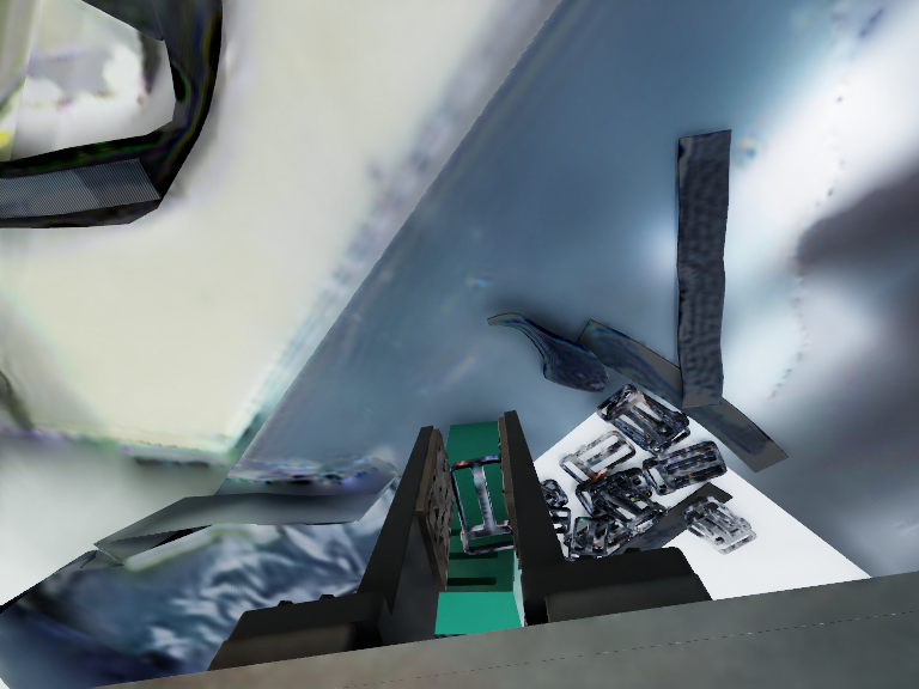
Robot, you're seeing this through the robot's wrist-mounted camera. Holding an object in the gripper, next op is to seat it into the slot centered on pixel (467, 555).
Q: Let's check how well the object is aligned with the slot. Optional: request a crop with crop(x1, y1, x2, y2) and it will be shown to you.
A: crop(380, 390, 610, 620)
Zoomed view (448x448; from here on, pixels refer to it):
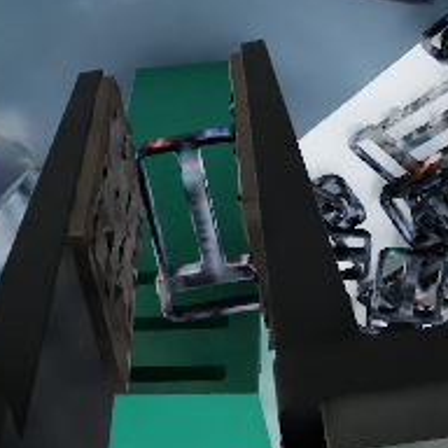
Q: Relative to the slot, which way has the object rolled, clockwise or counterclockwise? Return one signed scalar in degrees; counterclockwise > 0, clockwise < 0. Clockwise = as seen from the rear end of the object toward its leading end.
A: 9.0
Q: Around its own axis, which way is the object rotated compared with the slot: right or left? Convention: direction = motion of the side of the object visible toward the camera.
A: right
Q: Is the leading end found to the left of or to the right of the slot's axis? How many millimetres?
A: right, 10.3 mm
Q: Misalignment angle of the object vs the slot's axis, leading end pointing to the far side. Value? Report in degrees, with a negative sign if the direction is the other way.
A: -12.7
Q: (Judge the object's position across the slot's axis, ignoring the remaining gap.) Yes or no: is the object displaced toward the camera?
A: Yes
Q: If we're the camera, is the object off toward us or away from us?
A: toward us
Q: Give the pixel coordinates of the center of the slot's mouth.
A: [169, 322]
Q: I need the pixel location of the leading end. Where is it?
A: [224, 311]
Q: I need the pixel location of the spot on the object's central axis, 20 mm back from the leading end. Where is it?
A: [202, 215]
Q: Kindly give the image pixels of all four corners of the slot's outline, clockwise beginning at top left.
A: [113, 317], [229, 314], [228, 328], [110, 331]
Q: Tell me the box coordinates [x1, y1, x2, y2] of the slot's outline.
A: [110, 314, 229, 331]
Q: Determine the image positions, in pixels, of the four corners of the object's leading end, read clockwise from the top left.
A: [167, 316], [281, 296], [283, 305], [167, 325]
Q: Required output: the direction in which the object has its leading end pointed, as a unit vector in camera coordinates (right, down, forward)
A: [0.22, 0.94, 0.26]
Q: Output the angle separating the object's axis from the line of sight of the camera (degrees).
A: 51.6°
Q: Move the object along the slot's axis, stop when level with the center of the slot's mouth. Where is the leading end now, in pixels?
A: [229, 329]
